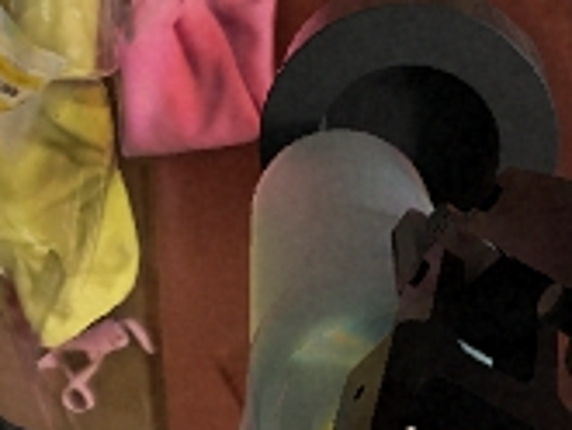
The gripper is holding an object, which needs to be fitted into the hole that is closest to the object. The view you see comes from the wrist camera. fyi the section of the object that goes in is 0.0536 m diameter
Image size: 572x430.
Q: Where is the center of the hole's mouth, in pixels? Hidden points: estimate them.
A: [409, 152]
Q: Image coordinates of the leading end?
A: [339, 207]
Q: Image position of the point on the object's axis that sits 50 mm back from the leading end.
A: [354, 282]
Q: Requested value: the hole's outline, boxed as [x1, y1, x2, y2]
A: [317, 64, 500, 232]
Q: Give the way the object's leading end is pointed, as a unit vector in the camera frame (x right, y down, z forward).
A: [-0.17, -0.21, 0.96]
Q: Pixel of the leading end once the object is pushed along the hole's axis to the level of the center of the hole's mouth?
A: [342, 190]
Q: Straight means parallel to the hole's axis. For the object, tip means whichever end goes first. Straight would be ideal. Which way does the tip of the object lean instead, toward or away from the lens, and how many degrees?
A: Away from the lens, 5°
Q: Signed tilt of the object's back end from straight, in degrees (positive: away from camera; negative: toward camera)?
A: -5°
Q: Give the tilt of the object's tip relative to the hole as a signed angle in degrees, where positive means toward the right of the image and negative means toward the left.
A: -8°
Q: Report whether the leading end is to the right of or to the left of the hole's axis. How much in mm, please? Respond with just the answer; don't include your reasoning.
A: left, 20 mm
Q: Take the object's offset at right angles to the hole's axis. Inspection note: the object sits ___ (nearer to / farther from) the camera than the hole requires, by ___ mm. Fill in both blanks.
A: Farther from, 15 mm
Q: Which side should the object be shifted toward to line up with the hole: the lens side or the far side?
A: the lens side
